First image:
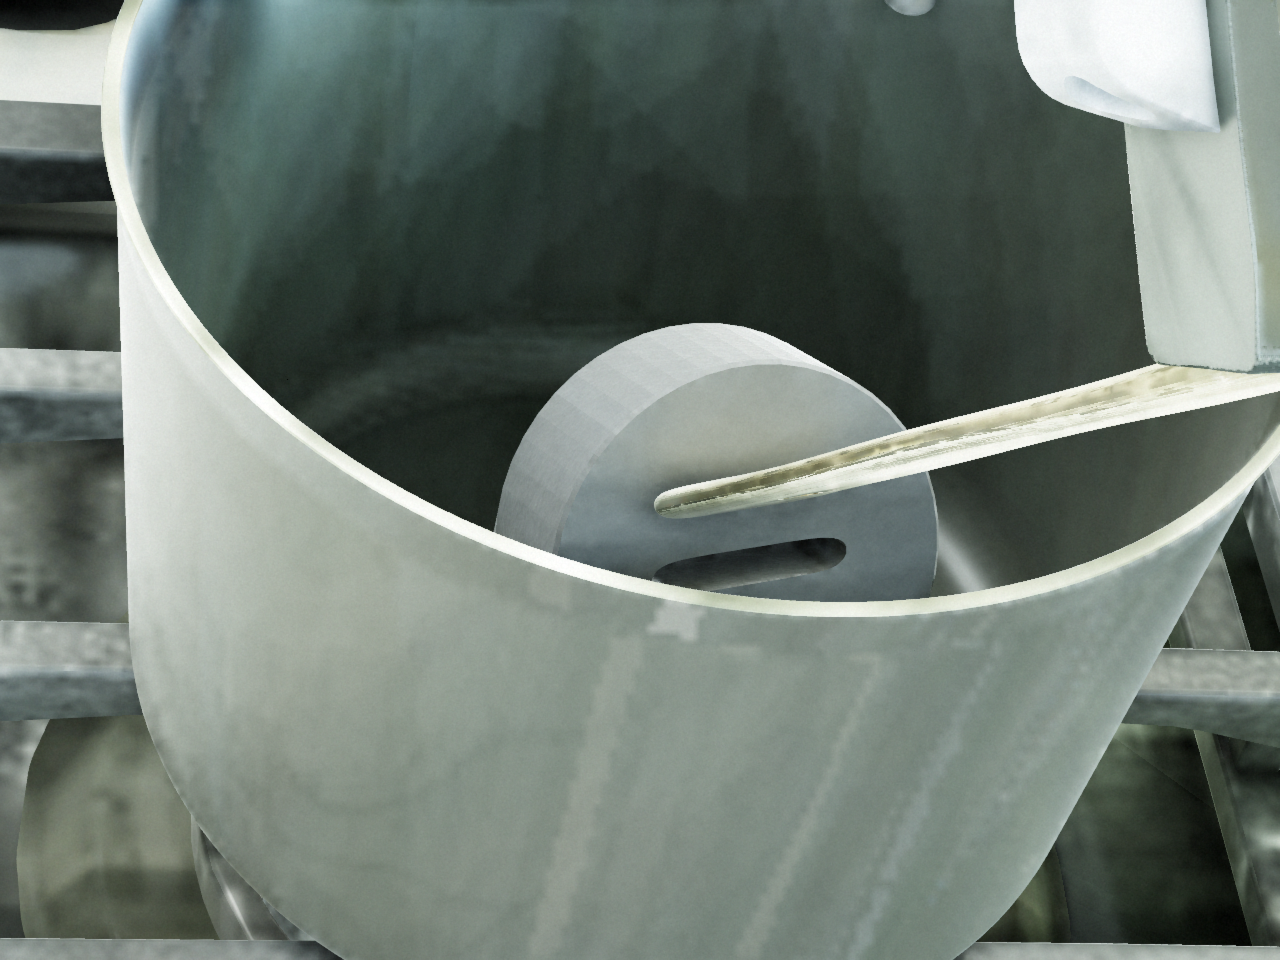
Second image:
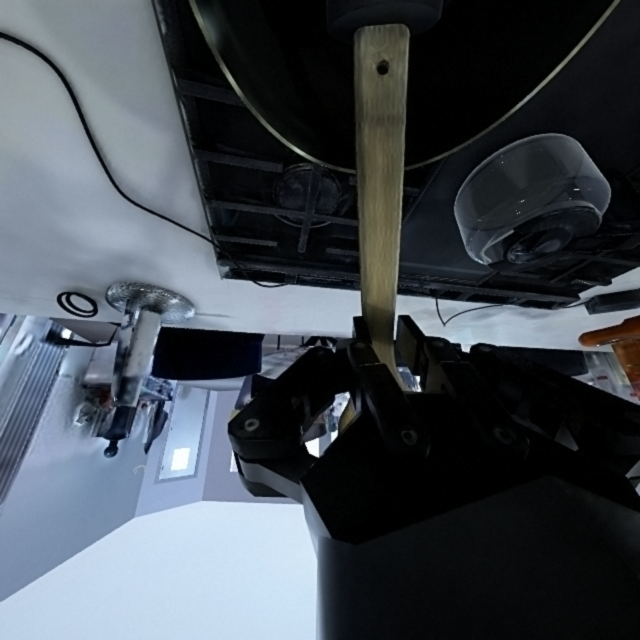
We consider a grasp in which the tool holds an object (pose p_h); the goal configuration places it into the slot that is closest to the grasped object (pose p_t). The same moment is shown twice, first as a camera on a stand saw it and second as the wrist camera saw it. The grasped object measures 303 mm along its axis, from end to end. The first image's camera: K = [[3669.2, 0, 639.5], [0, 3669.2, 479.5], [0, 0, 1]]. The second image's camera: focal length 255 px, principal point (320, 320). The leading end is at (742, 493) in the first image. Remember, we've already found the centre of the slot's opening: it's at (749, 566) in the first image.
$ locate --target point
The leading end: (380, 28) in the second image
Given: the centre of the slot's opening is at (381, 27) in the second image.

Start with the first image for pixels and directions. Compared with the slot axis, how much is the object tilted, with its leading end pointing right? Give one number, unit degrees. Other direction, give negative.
-0.4
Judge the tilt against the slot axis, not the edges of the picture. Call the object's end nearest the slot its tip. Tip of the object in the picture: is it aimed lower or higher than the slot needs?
lower
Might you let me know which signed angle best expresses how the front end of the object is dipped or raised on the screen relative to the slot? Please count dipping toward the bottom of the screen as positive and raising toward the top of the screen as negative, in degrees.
+22.1°
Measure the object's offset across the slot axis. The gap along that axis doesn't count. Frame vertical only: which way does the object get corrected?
Toward the bottom
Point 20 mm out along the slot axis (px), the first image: (808, 608)
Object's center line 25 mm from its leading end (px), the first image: (814, 471)
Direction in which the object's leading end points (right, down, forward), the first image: [-0.35, 0.12, 0.93]
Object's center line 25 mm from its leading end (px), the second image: (381, 85)
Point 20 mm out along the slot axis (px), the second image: (378, 77)
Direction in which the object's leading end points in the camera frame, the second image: [-0.06, -0.98, -0.21]
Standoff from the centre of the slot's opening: 0.3 cm
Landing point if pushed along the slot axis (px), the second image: (381, 18)
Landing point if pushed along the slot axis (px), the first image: (733, 487)
